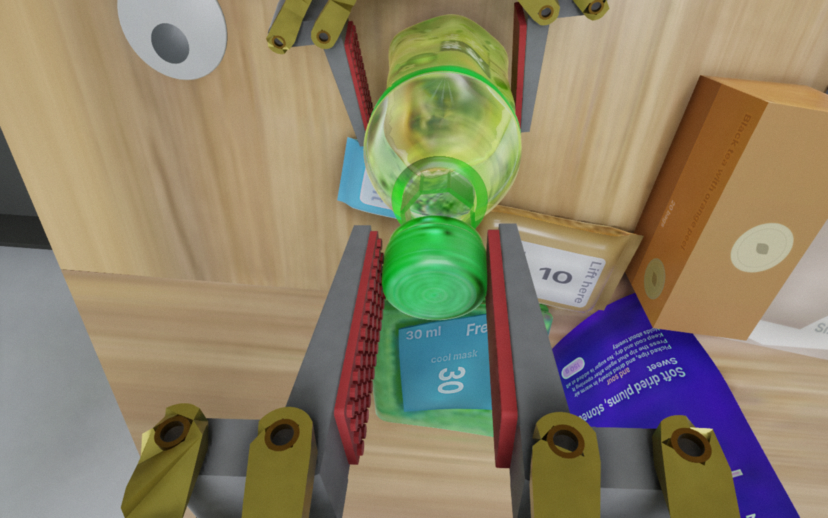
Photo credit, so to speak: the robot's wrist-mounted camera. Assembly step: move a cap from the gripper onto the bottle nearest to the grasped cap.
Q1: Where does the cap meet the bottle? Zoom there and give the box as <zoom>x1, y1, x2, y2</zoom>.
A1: <zoom>310, 140, 510, 340</zoom>
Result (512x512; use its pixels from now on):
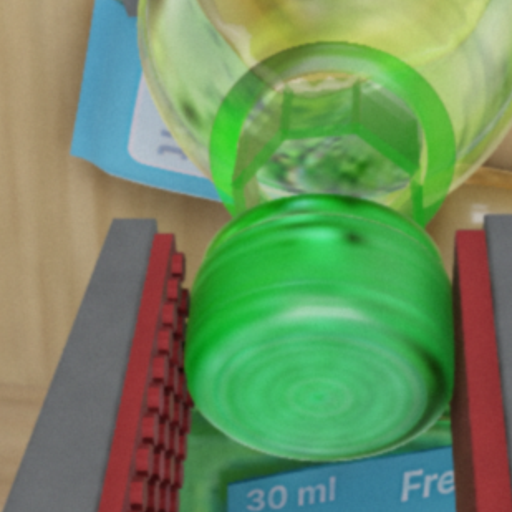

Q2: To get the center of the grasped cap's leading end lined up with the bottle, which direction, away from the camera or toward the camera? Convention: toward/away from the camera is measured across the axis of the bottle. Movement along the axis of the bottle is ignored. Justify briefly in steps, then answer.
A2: Leading end at (322, 276), bottle at (328, 211)
Gap along the axis ≈ 11.4 mm
Pushed straight on, it lands at (325, 226)
Its miss has a component of 15.8 px away from the camera
Scale that way ≈ 7.11 px/mm
Offset = 15.8 / 7.11 = 2.2 mm
So: toward

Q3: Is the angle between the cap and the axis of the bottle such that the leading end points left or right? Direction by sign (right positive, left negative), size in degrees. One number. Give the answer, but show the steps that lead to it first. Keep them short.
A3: Leading end at (322, 276)
10 mm back along its center line: (320, 344)
If it were straight, that would be at (319, 325)
The difference has a component of 2.0 px right
At about 9.12 px/mm, that's 2.0 / 9.12 = 0.2 mm
Its tail end leans asin(0.2 / 10) = 1° that way, so its leading end points left
So: -1

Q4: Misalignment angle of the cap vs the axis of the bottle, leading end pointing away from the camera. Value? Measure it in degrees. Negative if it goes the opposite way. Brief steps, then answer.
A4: If it were straight, the cap would be seen about 32° from end-on
It's seen about 49° from end-on
Its tail end leans 49 - 32 = 17° away from the camera, so its leading end points toward the camera
So: -17

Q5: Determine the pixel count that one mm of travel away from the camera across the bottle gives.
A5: 7.2

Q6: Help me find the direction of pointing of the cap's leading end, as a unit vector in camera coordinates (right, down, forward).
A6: [0.05, -0.77, 0.63]

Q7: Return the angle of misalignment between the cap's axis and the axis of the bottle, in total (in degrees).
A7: 17°
